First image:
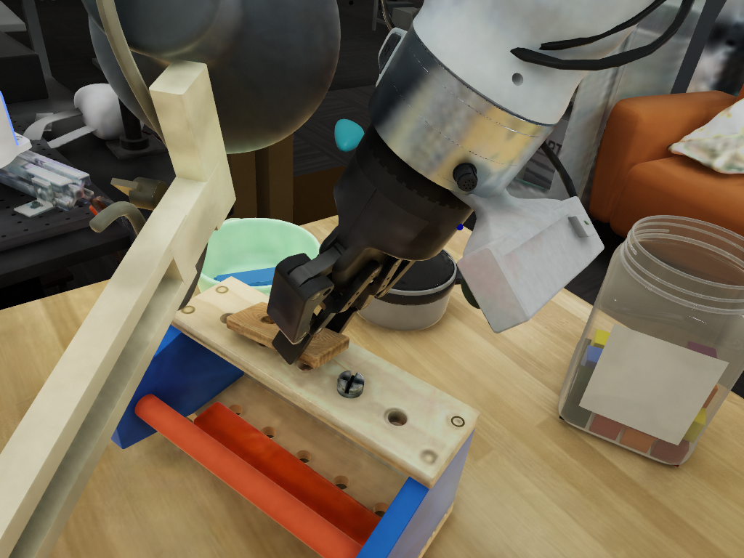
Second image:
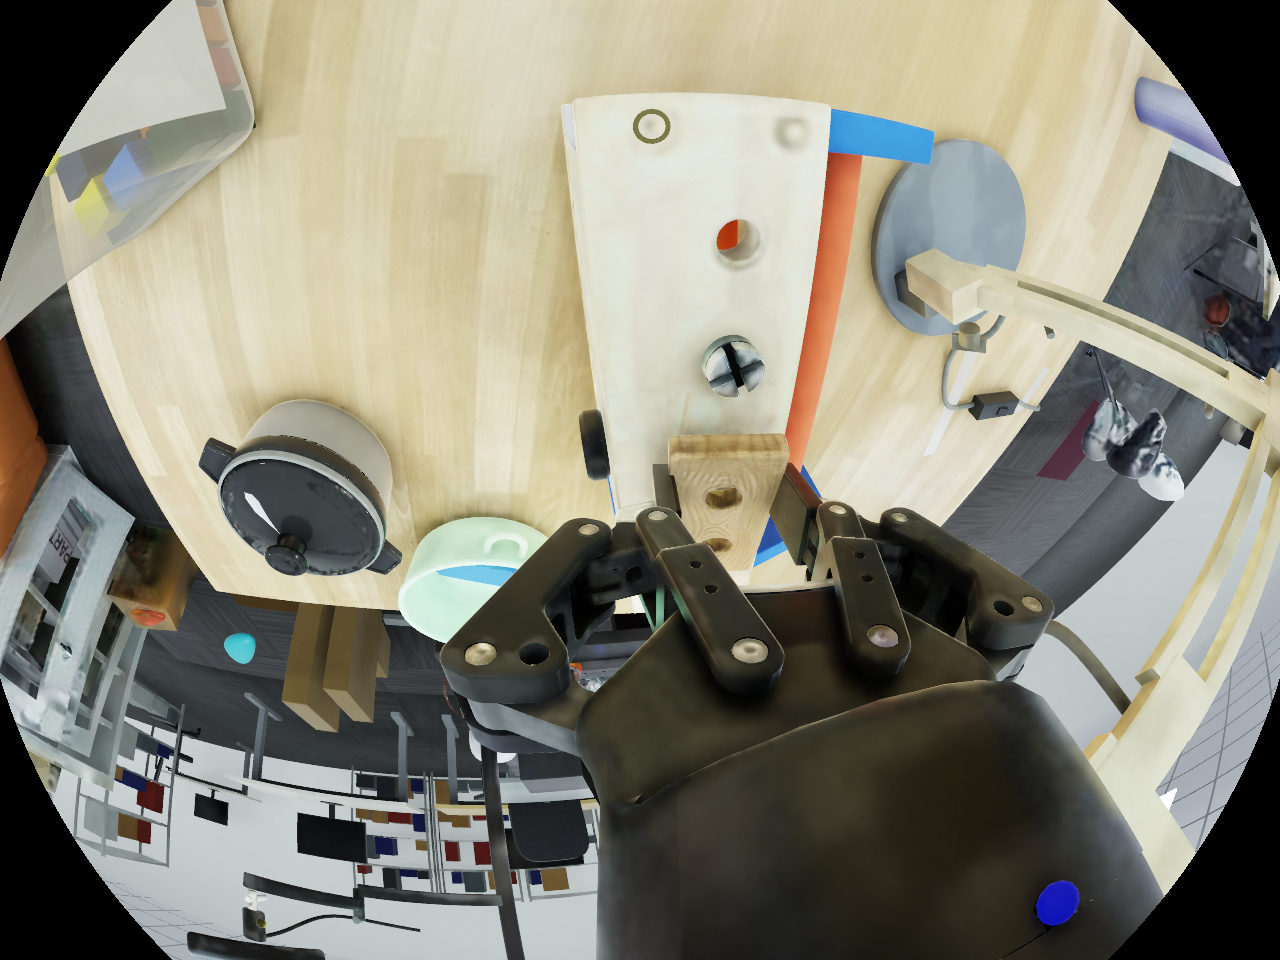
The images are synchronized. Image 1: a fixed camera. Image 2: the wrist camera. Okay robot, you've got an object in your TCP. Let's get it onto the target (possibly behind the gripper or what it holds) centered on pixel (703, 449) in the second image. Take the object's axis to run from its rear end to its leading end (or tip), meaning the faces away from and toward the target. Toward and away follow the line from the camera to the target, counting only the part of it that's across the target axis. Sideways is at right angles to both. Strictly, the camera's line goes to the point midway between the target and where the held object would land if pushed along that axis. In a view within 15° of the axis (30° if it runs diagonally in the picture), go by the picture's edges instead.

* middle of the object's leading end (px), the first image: (286, 337)
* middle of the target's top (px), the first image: (313, 358)
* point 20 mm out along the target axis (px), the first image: (314, 338)
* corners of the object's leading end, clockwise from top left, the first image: (225, 327), (262, 310), (350, 347), (316, 369)
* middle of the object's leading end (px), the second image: (716, 506)
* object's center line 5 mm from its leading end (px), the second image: (717, 516)
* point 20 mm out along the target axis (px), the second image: (718, 487)
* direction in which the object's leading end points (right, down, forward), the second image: [-0.01, -0.80, 0.60]
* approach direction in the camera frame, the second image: [-0.18, -0.71, 0.68]
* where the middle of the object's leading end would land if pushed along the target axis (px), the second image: (710, 488)
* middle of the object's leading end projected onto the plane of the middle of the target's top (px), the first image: (286, 347)
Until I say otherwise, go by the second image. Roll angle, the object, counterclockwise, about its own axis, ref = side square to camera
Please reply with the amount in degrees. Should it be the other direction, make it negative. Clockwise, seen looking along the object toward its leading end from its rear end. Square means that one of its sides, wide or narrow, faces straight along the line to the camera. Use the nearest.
-9
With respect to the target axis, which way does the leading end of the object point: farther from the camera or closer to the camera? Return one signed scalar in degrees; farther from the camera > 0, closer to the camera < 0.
-3
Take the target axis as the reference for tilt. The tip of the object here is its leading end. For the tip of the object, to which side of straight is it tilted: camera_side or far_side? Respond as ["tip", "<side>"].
["tip", "camera_side"]
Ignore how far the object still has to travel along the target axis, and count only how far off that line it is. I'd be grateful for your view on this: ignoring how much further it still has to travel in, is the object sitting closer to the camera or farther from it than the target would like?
farther
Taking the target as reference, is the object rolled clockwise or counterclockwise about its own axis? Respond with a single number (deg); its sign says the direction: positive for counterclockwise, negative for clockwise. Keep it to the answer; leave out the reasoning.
0
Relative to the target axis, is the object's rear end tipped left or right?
left
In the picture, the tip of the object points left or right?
right
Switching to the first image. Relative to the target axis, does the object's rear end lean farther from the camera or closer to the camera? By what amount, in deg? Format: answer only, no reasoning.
farther, 12°
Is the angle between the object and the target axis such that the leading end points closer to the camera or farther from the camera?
closer
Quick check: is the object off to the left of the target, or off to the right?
It's off to the left.
